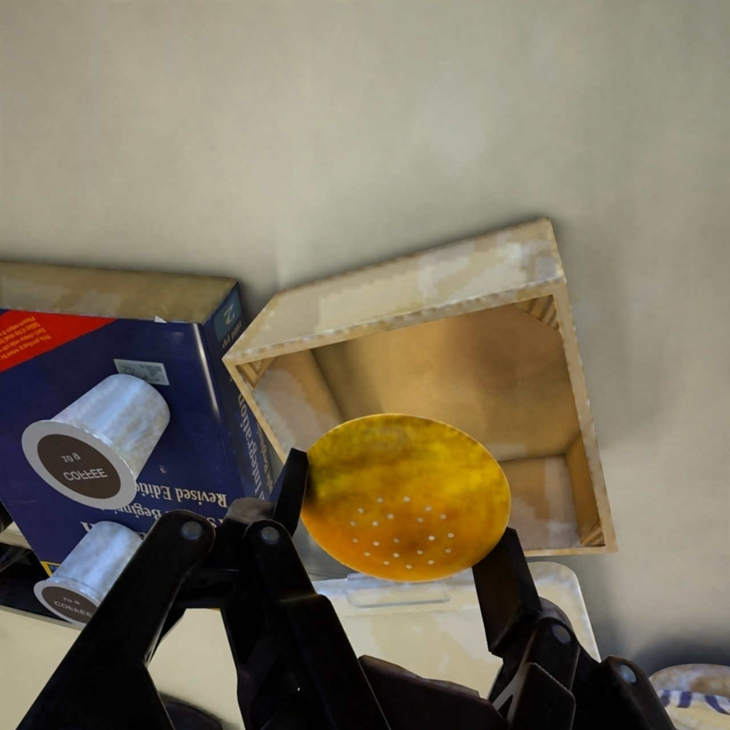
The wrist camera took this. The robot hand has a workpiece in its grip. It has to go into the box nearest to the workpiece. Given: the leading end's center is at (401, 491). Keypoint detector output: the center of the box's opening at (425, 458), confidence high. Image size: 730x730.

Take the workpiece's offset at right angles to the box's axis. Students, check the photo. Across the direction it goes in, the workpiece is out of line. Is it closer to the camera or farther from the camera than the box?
Closer
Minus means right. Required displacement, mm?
-6.6 mm
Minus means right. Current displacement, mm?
6.6 mm
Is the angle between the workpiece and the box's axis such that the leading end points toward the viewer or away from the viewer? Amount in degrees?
away, 1°
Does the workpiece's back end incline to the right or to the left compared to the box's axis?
right
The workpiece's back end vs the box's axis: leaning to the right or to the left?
right
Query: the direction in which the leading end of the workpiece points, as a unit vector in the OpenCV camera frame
[0.14, -0.54, 0.83]
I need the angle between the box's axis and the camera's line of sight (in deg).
44°
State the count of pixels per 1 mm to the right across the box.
2.4
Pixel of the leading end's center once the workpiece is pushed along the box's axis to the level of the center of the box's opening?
(413, 434)
